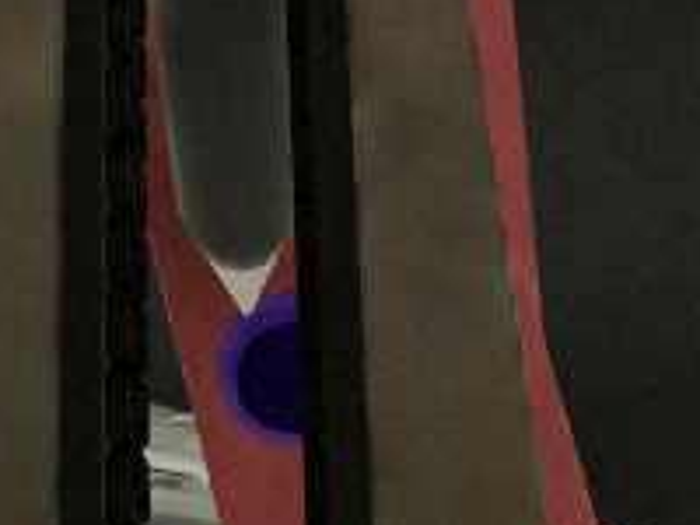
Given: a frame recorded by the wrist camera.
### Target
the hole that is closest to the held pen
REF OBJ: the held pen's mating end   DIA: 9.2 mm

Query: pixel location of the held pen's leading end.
(247, 310)
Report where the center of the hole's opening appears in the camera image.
(292, 368)
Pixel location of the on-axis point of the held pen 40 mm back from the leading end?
(228, 63)
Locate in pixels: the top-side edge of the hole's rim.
(291, 303)
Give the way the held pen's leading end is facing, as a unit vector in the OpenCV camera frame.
[0.05, 0.60, 0.80]
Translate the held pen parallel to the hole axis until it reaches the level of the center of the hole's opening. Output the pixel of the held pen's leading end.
(249, 316)
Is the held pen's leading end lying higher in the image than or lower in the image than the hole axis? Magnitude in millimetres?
Higher, 4 mm
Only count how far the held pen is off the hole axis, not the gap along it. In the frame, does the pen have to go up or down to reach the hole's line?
It has to go down in the frame.
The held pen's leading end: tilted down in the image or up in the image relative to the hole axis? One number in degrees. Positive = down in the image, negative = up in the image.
20
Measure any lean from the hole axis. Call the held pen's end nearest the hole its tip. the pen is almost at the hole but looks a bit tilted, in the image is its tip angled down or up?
its tip is angled down.
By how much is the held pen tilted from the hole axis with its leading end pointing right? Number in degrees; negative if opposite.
1
